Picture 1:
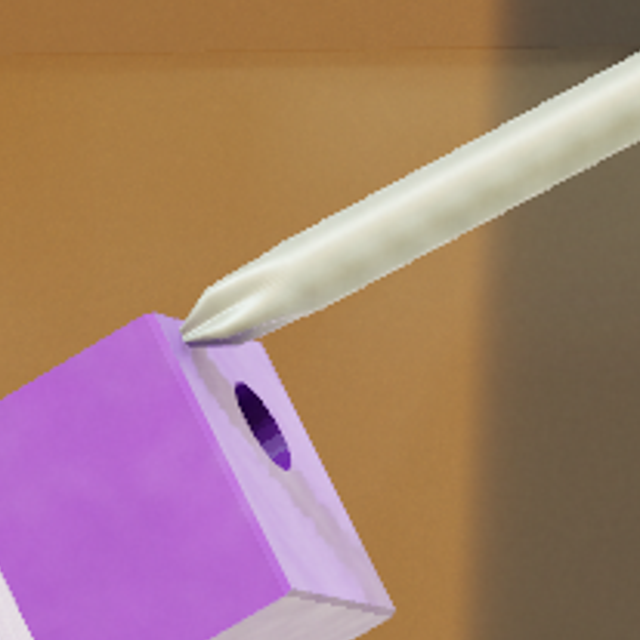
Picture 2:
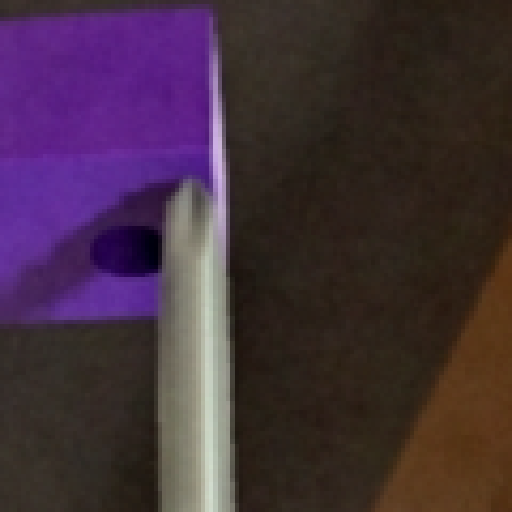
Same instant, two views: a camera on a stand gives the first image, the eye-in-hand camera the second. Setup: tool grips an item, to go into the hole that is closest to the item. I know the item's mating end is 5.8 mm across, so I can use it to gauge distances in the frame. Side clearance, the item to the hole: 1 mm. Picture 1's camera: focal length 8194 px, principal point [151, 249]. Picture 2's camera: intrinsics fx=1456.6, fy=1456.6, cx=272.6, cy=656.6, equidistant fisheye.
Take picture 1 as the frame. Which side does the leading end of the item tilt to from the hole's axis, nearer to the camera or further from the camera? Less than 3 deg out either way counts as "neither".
nearer
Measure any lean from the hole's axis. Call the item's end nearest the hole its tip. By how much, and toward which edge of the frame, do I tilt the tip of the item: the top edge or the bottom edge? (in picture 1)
3° toward the bottom edge
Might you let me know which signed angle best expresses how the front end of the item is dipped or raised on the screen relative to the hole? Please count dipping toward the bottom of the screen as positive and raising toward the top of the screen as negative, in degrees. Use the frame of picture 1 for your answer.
-3°
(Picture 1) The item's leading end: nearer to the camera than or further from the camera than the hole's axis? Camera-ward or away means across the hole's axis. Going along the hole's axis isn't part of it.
nearer
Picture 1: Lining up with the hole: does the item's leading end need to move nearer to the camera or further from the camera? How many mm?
further, 7.6 mm
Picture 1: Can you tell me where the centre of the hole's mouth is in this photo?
[263, 426]
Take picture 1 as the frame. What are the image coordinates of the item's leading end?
[184, 338]
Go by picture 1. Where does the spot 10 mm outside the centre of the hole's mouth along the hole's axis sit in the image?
[373, 361]
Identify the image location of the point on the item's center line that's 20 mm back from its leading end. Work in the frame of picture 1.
[418, 213]
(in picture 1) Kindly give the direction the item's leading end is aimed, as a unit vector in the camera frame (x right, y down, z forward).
[-0.88, 0.47, 0.11]
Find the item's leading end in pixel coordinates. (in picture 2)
[191, 181]
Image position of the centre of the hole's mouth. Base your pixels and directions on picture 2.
[130, 252]
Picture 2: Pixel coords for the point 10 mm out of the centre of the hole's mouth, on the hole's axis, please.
[127, 335]
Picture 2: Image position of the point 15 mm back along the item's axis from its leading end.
[193, 328]
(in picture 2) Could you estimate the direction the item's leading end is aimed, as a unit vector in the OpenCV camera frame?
[-0.03, -0.97, 0.26]
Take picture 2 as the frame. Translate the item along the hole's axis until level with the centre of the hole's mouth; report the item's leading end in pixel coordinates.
[191, 180]
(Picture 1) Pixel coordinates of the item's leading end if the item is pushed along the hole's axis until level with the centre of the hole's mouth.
[181, 340]
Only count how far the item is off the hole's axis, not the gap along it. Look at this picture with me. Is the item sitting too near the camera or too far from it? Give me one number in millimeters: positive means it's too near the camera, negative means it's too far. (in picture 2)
+10.2 mm
